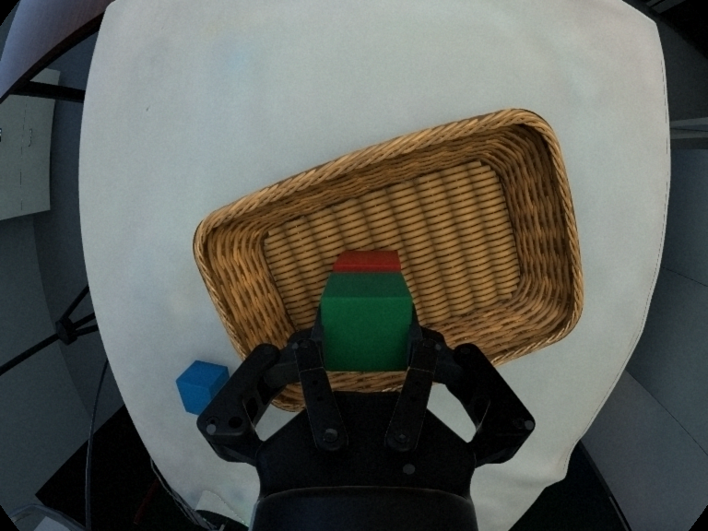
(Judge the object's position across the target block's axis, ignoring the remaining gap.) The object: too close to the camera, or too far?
Too far
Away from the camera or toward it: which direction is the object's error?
Away from the camera.
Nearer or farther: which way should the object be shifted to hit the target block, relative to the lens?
Nearer
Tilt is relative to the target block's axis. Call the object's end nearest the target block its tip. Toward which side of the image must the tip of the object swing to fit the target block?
Right
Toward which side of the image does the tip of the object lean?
Left
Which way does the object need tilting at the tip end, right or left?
Right
